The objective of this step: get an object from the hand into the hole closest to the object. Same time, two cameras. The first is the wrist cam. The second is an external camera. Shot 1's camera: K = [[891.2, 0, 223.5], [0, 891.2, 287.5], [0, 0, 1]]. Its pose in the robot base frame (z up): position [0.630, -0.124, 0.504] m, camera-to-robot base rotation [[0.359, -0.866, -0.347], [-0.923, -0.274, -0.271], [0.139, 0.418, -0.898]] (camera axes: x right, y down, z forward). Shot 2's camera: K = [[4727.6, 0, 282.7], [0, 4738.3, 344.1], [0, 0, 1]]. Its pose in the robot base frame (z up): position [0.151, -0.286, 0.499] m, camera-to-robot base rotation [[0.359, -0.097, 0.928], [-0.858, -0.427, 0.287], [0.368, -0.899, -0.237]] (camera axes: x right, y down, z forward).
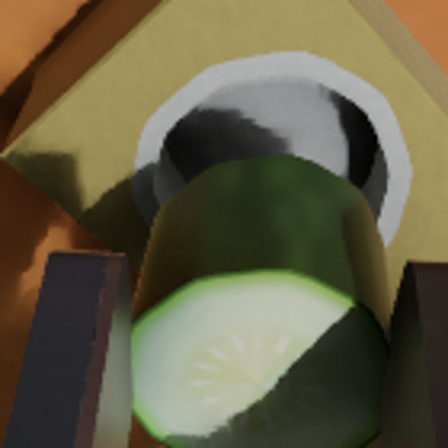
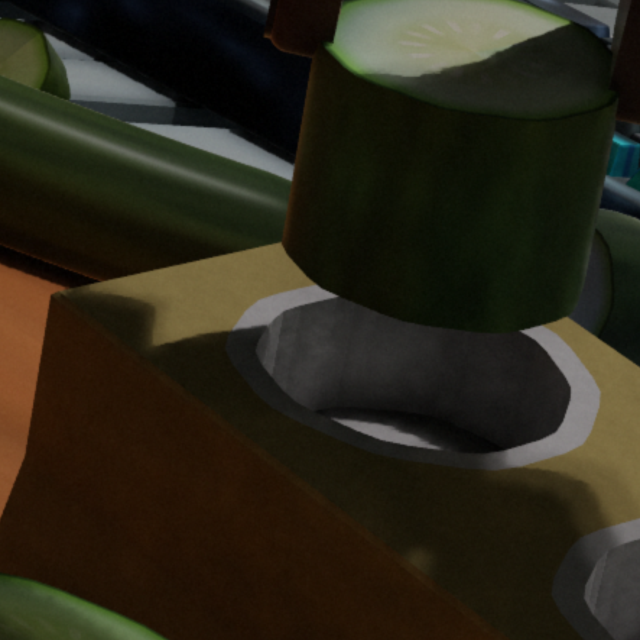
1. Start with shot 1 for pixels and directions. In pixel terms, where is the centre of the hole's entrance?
[271, 184]
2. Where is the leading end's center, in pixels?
[266, 260]
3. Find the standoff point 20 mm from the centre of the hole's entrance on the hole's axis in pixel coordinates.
[268, 272]
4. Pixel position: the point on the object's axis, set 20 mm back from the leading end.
[258, 365]
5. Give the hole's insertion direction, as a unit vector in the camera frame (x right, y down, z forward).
[0.06, -0.62, 0.78]
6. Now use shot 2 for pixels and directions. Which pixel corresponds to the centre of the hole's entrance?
[416, 370]
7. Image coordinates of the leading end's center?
[436, 259]
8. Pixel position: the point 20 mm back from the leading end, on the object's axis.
[469, 78]
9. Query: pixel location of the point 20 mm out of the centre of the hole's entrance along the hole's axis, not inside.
[452, 196]
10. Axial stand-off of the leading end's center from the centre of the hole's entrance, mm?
14 mm
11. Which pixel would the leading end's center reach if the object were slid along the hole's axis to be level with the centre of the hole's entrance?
[411, 381]
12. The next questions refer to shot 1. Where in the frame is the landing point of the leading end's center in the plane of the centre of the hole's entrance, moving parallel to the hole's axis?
[268, 200]
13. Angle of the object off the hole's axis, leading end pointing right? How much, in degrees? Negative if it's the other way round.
1.0
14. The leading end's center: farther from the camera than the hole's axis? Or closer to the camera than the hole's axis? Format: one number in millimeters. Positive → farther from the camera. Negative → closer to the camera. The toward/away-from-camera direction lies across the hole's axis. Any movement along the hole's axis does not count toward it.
3
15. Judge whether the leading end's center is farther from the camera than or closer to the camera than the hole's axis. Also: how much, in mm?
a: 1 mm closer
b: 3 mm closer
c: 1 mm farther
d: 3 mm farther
d
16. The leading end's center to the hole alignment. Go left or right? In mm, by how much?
0 mm
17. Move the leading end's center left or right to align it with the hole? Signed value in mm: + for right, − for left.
0
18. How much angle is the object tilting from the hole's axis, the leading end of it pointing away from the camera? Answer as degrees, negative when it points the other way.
1.0
